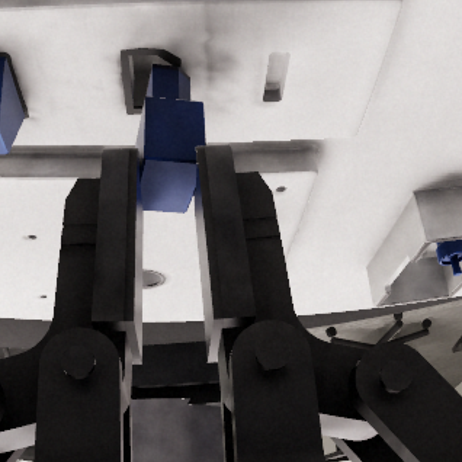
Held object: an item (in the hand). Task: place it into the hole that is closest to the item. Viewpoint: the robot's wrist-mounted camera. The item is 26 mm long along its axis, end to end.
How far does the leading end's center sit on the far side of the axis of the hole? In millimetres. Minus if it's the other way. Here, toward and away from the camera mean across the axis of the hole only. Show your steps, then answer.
Leading end at (166, 91), hole at (151, 83)
Gap along the axis ≈ 2.1 mm
Pushed straight in, it lands at (166, 84)
Its miss has a component of 1.6 px to the far side
Scale that way ≈ 2.88 px/mm
Offset = 1.6 / 2.88 = 0.6 mm
Final answer: +0.6
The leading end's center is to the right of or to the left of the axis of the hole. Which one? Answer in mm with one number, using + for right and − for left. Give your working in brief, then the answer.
Leading end at (166, 91), hole at (151, 83)
Gap along the axis ≈ 2.1 mm
Pushed straight in, it lands at (166, 84)
Its miss has a component of 14.5 px right
Scale that way ≈ 4.34 px/mm
Offset = 14.5 / 4.34 = 3.3 mm
Final answer: +3.3
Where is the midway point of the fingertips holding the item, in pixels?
(168, 202)
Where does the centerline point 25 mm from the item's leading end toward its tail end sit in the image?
(166, 186)
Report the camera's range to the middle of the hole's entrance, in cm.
13.3 cm
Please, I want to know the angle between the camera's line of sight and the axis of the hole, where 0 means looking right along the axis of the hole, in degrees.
48 degrees
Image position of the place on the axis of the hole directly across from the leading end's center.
(151, 89)
